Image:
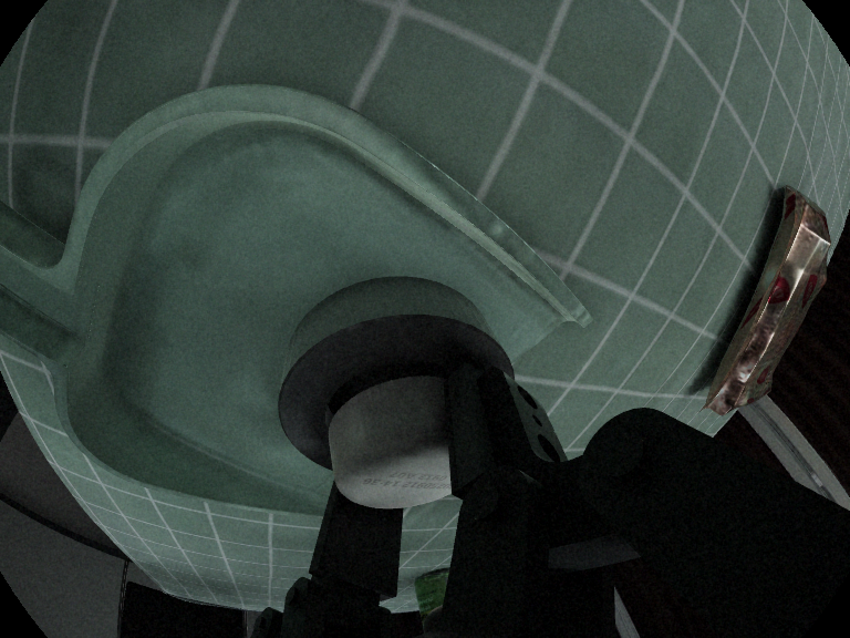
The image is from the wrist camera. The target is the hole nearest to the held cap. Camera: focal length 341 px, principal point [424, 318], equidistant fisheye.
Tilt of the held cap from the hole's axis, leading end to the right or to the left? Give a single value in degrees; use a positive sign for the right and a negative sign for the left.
-3

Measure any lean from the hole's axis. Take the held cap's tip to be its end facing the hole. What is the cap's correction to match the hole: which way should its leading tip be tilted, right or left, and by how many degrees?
Right, 3 degrees

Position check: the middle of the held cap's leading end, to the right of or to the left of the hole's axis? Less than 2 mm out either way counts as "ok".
ok

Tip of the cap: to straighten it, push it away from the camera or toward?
Away

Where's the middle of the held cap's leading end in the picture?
[403, 427]

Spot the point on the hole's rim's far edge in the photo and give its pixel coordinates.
[409, 457]

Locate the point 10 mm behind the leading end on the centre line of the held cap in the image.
[412, 457]

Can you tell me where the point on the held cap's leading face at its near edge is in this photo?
[394, 378]

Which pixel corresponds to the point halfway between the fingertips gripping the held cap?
[420, 456]

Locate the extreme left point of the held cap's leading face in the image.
[331, 443]

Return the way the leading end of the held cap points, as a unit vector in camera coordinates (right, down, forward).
[-0.26, -0.59, 0.77]

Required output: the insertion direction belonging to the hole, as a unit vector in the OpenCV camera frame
[-0.20, -0.55, 0.81]

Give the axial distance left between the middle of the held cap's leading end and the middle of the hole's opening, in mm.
3.7

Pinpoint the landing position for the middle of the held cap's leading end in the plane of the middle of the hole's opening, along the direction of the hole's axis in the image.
[401, 417]
